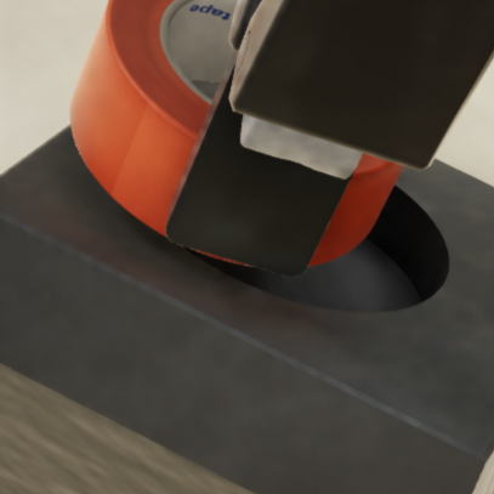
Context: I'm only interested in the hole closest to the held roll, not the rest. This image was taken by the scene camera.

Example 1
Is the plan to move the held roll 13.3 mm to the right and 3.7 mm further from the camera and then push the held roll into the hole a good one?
Not yet. Swing the held roll's back end 4° to the left and 11° further from the camera, pivoting on its leading end. Then make that move, and slide it straight in.
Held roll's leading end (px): [229, 151]
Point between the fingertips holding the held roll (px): [242, 137]
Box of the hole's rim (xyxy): [133, 126, 448, 312]
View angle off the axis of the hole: 62°
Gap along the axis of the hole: 8.5 mm
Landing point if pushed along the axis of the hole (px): [213, 196]
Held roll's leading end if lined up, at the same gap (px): [311, 170]
